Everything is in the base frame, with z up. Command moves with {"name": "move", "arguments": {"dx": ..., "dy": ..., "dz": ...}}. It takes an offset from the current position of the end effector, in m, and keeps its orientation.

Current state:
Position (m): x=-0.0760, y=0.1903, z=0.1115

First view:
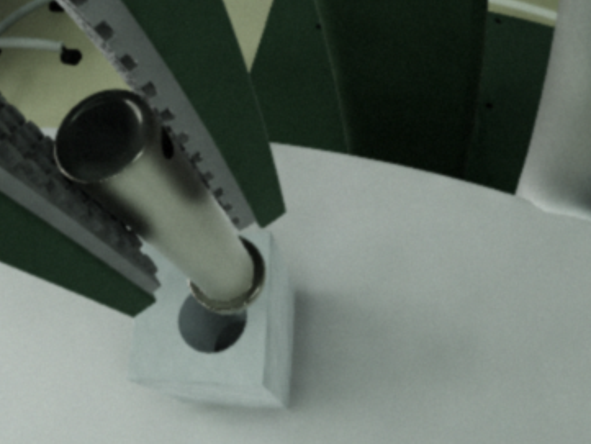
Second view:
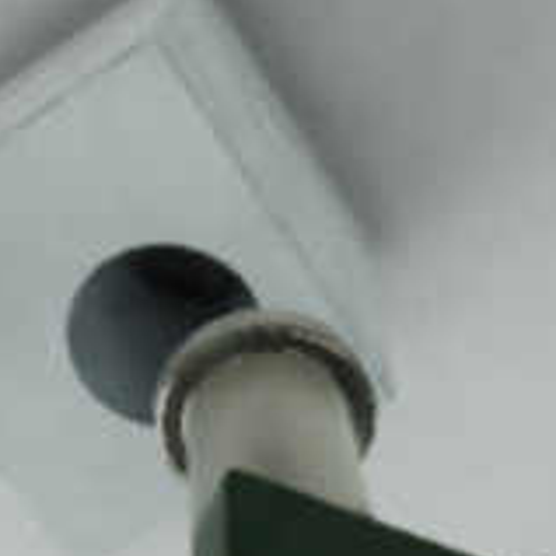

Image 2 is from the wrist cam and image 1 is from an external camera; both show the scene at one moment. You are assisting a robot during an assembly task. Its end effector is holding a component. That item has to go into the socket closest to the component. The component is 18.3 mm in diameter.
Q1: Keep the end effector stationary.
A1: {"name": "move", "arguments": {"dx": 0.0000, "dy": 0.0000, "dz": 0.0000}}
